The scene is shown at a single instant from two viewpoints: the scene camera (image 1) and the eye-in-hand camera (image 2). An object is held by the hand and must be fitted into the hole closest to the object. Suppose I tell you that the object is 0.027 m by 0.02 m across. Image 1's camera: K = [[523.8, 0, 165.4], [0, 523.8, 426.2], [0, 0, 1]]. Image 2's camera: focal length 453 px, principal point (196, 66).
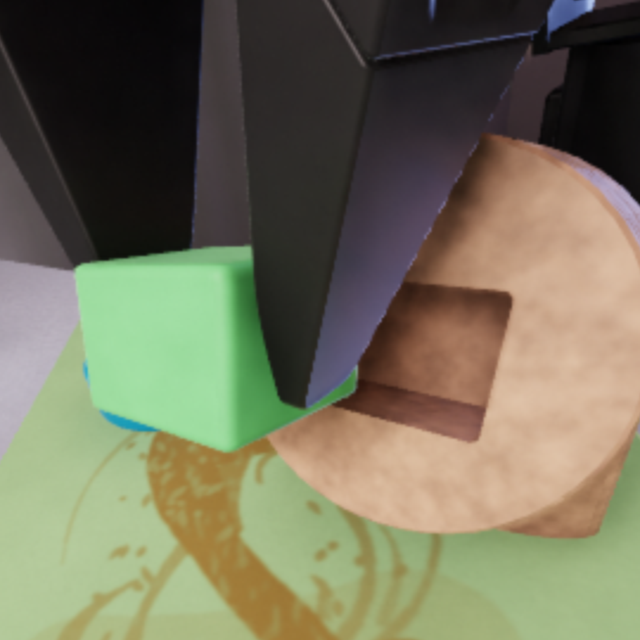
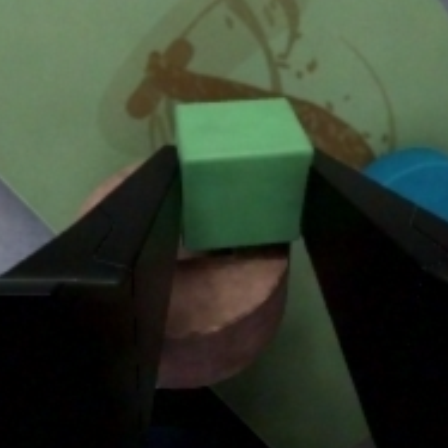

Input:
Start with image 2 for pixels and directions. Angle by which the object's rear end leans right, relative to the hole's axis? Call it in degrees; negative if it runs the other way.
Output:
+3
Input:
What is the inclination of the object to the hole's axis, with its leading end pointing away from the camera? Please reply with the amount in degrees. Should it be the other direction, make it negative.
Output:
-1
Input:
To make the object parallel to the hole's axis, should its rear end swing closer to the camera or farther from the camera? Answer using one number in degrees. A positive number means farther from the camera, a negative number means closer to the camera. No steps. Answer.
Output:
-1
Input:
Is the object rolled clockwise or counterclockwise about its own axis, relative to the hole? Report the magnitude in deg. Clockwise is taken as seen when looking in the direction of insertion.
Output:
4° counterclockwise
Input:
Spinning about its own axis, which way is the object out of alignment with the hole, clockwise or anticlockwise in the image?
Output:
It's out anticlockwise.
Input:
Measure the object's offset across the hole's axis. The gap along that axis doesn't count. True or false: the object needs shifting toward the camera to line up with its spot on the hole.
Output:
False
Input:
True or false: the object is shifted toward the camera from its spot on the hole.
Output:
True
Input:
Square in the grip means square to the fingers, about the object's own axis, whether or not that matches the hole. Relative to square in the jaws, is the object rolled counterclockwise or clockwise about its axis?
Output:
Counterclockwise
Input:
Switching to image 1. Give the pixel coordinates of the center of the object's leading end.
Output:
(280, 314)
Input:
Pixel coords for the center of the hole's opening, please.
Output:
(390, 353)
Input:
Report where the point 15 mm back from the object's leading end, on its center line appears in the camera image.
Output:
(211, 333)
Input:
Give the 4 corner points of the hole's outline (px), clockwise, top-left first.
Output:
(313, 273), (515, 292), (477, 445), (301, 397)
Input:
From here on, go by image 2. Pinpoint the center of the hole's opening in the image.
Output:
(179, 224)
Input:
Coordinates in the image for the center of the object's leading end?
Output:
(234, 214)
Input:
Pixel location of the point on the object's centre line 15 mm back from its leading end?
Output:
(237, 167)
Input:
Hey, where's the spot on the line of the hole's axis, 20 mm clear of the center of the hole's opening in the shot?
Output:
(173, 167)
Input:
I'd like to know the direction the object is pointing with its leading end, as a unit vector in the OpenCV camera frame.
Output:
[0.00, 0.88, 0.48]
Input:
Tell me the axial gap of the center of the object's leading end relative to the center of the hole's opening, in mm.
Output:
8
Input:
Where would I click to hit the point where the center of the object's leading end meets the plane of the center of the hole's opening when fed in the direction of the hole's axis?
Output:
(234, 237)
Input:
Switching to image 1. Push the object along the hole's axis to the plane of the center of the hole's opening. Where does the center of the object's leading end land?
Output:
(309, 306)
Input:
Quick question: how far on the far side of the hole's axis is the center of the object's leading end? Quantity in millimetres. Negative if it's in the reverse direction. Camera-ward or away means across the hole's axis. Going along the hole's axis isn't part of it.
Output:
+10
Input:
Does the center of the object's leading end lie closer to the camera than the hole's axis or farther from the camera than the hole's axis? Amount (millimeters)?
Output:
10 mm farther
